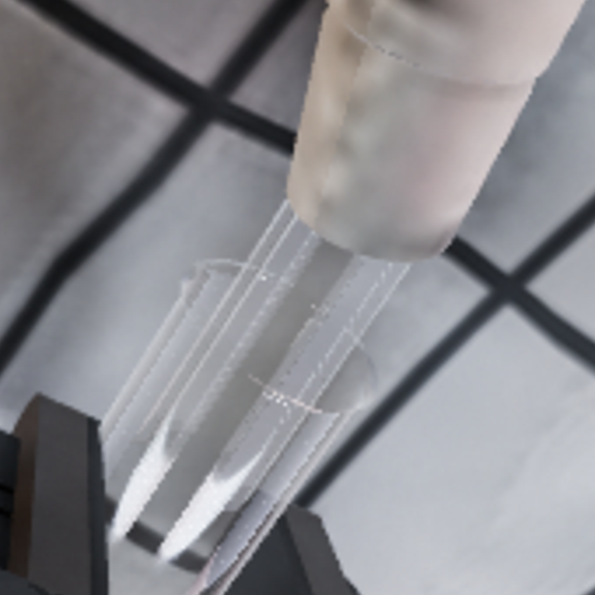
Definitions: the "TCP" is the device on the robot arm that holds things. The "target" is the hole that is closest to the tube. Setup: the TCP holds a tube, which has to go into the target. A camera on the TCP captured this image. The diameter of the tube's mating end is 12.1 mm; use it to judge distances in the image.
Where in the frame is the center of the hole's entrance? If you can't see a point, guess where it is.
(367, 214)

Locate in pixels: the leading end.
(353, 224)

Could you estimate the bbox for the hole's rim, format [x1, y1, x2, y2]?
[293, 172, 440, 259]

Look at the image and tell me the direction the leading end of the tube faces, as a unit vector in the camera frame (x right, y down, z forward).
[0.50, -0.79, -0.36]

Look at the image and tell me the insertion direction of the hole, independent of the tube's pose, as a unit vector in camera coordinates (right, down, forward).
[0.26, -0.82, -0.50]

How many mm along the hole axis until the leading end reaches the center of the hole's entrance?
2.3 mm

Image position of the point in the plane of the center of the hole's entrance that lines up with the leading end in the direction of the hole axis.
(361, 202)

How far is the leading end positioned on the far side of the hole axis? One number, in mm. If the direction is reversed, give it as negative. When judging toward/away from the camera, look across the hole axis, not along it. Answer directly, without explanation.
1.6

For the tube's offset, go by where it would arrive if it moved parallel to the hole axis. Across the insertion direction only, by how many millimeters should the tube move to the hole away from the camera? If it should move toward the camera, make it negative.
-1.6 mm

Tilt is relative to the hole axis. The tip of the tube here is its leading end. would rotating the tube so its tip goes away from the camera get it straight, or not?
no

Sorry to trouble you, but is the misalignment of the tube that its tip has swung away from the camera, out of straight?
Yes

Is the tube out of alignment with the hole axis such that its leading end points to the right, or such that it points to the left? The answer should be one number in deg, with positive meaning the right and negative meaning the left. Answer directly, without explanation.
13

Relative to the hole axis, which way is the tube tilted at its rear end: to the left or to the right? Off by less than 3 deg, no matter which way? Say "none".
left

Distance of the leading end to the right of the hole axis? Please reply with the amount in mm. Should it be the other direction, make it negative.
-0.8

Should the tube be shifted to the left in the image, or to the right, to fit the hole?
It should be shifted to the right.
